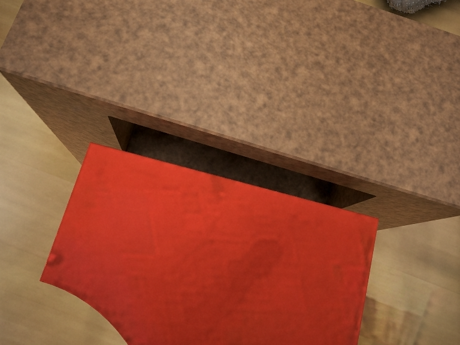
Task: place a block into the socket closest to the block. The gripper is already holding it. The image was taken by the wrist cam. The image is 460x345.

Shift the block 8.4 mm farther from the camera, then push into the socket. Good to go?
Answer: Not yet. Roll the block 6 deg clockwise, as seen from its tail end. Then make that move, and guide it straight in.

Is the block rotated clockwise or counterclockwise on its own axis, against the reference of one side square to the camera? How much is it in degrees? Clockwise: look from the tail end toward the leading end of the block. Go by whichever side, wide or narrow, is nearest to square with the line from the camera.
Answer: 0 deg
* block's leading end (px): [230, 192]
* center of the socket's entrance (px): [234, 173]
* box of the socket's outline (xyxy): [107, 115, 377, 214]
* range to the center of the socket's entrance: 12.4 cm
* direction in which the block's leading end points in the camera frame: [0.25, -0.94, 0.24]
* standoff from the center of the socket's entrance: 8.2 mm
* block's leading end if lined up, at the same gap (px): [228, 198]
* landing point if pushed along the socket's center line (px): [237, 166]
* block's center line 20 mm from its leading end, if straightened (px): [212, 261]
